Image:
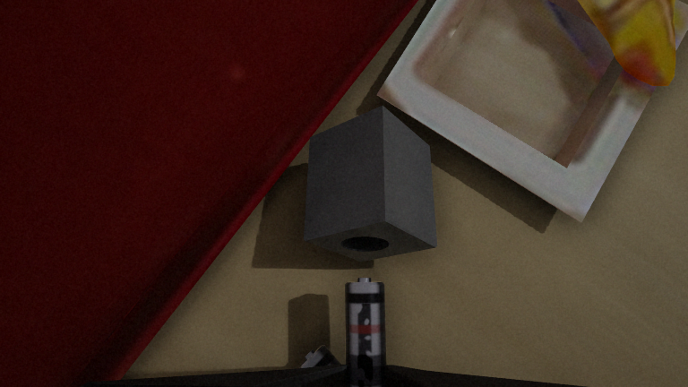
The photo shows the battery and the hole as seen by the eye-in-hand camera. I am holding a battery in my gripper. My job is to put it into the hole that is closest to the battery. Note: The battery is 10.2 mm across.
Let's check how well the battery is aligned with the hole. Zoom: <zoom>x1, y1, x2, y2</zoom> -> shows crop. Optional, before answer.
<zoom>230, 167, 450, 387</zoom>
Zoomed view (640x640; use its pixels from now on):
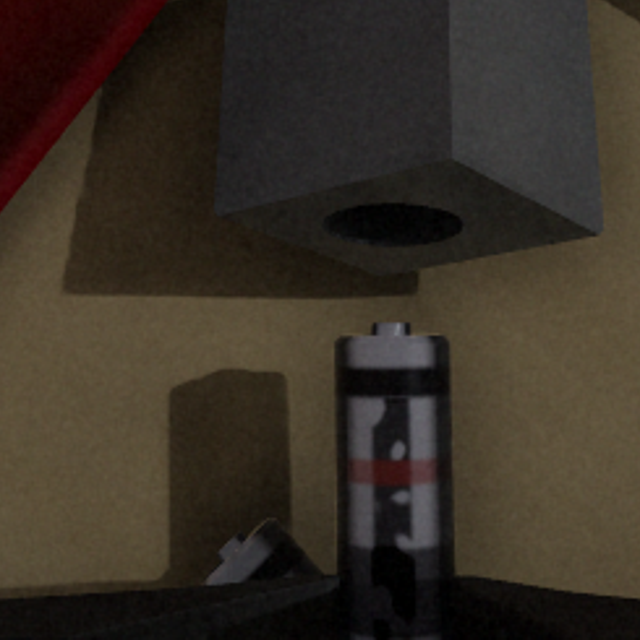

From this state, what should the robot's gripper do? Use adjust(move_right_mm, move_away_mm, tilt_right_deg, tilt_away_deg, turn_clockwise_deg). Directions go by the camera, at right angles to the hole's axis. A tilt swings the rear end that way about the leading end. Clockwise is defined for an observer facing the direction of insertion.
adjust(0.1, -3.4, -1, -15, 0)
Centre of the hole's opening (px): (392, 226)
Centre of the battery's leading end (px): (391, 323)
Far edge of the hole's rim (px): (392, 246)
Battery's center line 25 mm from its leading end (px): (396, 621)
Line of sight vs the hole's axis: 72°
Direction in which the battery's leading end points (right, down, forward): [-0.01, -0.99, 0.16]
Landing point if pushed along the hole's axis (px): (391, 237)
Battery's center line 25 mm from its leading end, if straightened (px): (391, 632)
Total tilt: 15°
